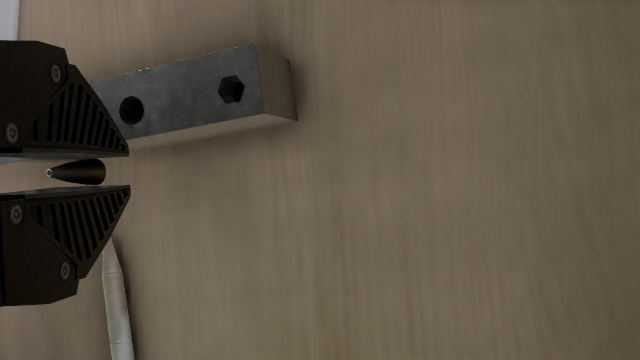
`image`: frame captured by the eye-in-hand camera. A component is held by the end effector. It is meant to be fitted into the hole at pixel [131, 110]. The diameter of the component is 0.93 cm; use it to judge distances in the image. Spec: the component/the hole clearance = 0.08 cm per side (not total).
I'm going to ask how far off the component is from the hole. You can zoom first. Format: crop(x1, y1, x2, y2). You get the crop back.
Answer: crop(0, 60, 280, 340)
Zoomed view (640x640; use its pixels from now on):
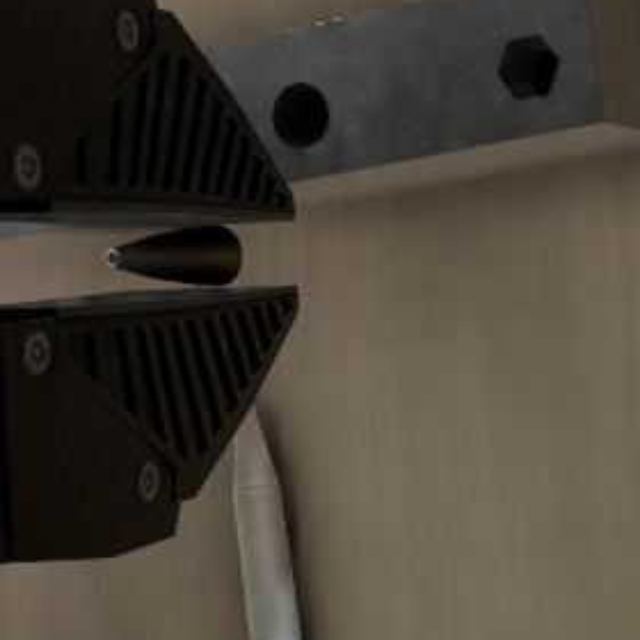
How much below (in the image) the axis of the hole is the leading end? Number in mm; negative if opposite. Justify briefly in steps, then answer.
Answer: Leading end at (219, 255), hole at (300, 115)
Gap along the axis ≈ 15.4 mm
Pushed straight in, it lands at (283, 255)
Its miss has a component of 141.2 px toward the bottom of the picture
Scale that way ≈ 6.06 px/mm
Offset = 141.2 / 6.06 = 23.3 mm
Answer: 23.3
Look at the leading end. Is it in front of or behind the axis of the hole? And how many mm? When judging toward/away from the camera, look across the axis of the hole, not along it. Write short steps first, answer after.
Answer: Leading end at (219, 255), hole at (300, 115)
Gap along the axis ≈ 15.4 mm
Pushed straight in, it lands at (283, 255)
Its miss has a component of 7.6 px away from the viewer
Scale that way ≈ 5.1 px/mm
Offset = 7.6 / 5.1 = 1.5 mm
Answer: Behind, 1.5 mm
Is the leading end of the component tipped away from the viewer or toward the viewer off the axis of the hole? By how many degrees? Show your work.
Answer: Leading end at (219, 255)
20 mm back along its center line: (112, 258)
If it were straight, that would be at (122, 255)
The difference has a component of 9.4 px away from the viewer
At about 5.7 px/mm, that's 9.4 / 5.7 = 1.6 mm
Its rear end leans asin(1.6 / 20) = 5° that way, so its leading end points toward the viewer
Answer: Toward, 5°
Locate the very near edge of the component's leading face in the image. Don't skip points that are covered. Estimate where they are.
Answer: (242, 258)
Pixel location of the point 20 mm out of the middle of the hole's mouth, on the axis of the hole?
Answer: (216, 102)
